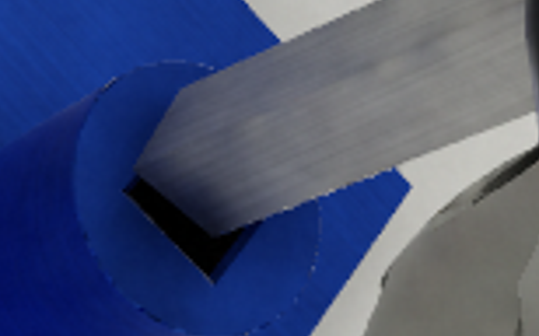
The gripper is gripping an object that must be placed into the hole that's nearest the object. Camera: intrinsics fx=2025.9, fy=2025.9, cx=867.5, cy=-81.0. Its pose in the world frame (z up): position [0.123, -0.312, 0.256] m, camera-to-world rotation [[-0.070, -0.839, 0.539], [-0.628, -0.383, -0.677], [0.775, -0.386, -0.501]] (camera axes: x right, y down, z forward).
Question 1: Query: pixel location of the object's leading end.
[196, 163]
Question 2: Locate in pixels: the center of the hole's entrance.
[203, 196]
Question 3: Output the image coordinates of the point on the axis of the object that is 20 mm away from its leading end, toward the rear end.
[302, 118]
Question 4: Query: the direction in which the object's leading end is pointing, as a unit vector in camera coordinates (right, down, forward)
[-0.80, 0.33, 0.51]
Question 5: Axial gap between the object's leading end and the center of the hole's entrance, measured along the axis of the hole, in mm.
1 mm
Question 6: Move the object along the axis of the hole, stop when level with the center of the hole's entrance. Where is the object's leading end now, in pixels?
[190, 166]
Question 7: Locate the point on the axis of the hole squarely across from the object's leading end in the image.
[209, 192]
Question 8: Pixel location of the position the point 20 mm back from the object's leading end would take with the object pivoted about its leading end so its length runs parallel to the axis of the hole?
[298, 108]
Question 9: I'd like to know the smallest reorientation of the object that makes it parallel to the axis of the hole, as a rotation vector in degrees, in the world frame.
[-2, 3, 0]
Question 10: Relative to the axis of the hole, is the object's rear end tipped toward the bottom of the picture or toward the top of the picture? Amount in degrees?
4 degrees down
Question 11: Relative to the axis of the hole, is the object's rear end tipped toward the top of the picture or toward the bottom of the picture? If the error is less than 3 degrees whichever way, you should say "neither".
down
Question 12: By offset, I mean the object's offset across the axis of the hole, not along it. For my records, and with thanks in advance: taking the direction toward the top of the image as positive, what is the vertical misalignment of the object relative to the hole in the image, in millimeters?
+4 mm
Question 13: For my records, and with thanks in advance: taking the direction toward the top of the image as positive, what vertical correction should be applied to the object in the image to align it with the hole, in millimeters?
-4 mm
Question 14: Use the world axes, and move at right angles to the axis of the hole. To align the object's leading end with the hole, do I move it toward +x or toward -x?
-x
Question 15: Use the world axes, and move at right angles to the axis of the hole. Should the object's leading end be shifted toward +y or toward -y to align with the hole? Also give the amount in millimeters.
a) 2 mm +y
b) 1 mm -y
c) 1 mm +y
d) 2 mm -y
d
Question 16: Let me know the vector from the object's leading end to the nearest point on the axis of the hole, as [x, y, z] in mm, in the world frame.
[-3.3, -2.3, 0.0]
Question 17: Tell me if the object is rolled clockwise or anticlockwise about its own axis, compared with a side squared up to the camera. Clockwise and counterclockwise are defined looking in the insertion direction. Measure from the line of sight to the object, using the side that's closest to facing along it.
anticlockwise
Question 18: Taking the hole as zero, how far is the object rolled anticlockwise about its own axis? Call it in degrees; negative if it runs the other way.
+9
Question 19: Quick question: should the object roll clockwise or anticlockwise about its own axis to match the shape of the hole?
clockwise
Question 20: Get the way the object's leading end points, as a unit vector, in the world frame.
[0.06, 0.03, -1.00]
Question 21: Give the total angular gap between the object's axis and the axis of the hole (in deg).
4
